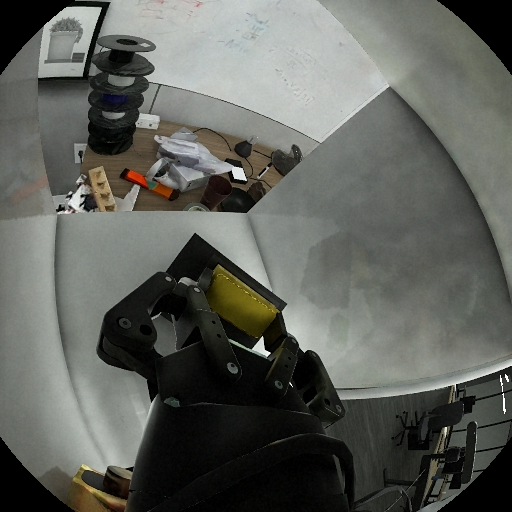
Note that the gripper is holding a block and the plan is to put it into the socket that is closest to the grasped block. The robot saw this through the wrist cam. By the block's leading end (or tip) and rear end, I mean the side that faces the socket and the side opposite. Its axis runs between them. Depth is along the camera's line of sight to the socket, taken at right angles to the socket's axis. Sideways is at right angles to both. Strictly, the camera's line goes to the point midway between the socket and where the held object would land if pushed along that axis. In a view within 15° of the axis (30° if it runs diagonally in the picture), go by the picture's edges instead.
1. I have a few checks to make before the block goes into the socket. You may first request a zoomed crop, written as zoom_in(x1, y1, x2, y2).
zoom_in(140, 210, 300, 370)
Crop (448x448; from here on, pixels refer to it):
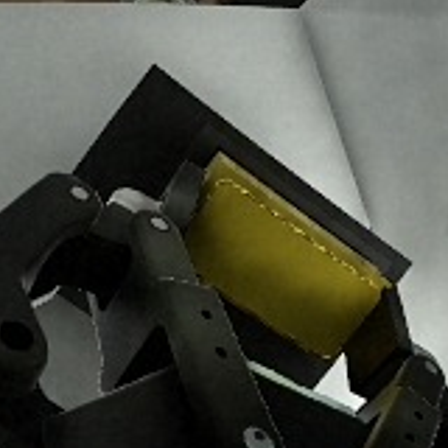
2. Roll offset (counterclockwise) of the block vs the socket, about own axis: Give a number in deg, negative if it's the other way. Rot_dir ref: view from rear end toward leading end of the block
0
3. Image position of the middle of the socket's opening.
(267, 246)
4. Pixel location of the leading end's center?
(269, 250)
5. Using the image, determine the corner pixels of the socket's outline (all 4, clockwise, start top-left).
(218, 145), (371, 260), (312, 336), (154, 229)
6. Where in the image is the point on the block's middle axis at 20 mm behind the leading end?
(277, 271)
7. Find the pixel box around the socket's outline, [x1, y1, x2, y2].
[154, 145, 371, 336]
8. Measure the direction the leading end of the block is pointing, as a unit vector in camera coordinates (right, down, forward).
[-0.20, -0.10, 0.97]
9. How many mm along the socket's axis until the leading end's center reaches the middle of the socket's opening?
Hard to tell from this far: probably 0 to 16 mm. A closer look would help.
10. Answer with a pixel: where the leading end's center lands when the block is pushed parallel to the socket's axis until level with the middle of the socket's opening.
(267, 247)
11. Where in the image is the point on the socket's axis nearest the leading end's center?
(269, 250)
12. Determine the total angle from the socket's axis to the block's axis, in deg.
4 degrees
